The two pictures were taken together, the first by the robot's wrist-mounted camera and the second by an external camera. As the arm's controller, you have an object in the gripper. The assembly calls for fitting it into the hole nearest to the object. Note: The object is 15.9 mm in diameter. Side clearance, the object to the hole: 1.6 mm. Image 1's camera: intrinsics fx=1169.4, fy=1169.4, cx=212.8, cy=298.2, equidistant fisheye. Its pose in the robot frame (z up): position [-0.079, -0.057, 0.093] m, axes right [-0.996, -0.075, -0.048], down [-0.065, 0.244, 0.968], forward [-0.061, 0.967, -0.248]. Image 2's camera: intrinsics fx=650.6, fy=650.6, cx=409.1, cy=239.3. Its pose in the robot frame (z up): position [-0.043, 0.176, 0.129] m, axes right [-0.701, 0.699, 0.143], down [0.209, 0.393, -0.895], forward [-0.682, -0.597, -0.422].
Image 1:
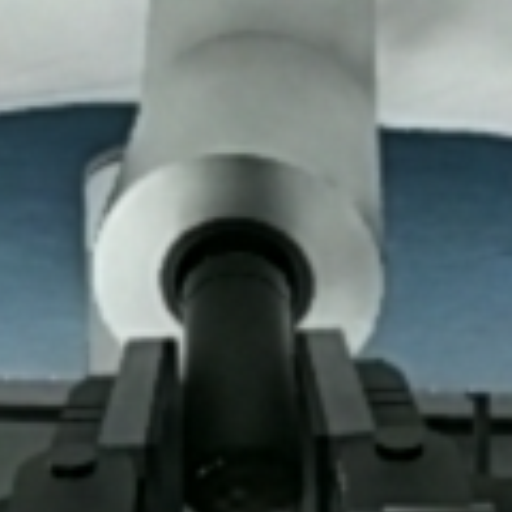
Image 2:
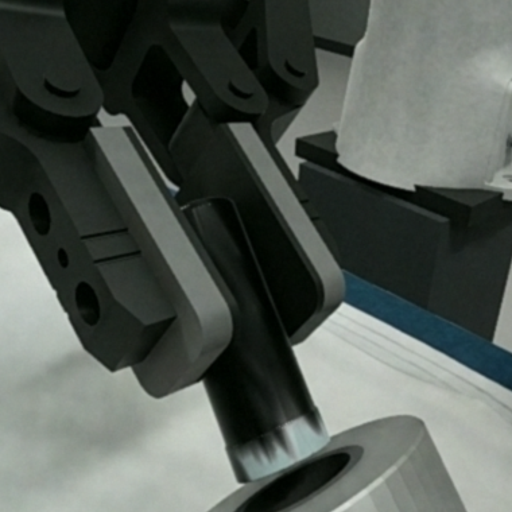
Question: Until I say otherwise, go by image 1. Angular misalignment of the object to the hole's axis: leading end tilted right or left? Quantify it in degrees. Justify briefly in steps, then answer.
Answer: Leading end at (235, 296)
30 mm back along its center line: (240, 422)
If it were straight, that would be at (217, 423)
The difference has a component of 22.9 px right
At about 7.75 px/mm, that's 22.9 / 7.75 = 3.0 mm
Its back end leans asin(3.0 / 30) = 6° that way, so its leading end points left
Answer: Left, 6°
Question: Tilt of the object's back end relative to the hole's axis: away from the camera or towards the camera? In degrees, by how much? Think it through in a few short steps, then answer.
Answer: Leading end at (235, 296)
30 mm back along its center line: (240, 422)
If it were straight, that would be at (217, 423)
The difference has a component of 3.9 px towards the camera
At about 5.97 px/mm, that's 3.9 / 5.97 = 0.7 mm
Its back end leans asin(0.7 / 30) = 1° that way, so its leading end points away from the camera
Answer: Towards, 1°
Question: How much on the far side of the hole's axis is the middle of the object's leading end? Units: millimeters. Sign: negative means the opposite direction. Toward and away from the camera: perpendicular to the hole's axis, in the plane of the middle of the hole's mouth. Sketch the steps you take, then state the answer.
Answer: Image 1: leading end at (235, 296), hole at (236, 284)
Image 2: leading end at (285, 461), hole at (297, 484)
Let g be the gap along the axis, d the offset away from image 1's camera, and s the offset to the right in image 1
s ≈ 0.1 mm
In image 1 it looks 1.8 mm out along the axis: 0.54 g + 0.84 d = 1.8
In image 2 it looks 4.1 mm out along the axis: 0.97 g - 0.21 d + 0.1 s = 4.1
Solving: g = 4.1 mm, d = -0.5 mm
Answer: -0.5
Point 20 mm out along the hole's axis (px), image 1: (225, 362)
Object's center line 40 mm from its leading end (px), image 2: (199, 235)
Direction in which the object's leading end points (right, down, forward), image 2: [0.38, 0.92, -0.09]
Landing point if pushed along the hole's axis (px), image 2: (295, 484)
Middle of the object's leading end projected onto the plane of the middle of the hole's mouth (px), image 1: (237, 282)
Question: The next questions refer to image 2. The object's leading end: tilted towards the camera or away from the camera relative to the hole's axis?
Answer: Towards
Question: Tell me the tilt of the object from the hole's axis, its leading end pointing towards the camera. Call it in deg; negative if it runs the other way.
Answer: +3
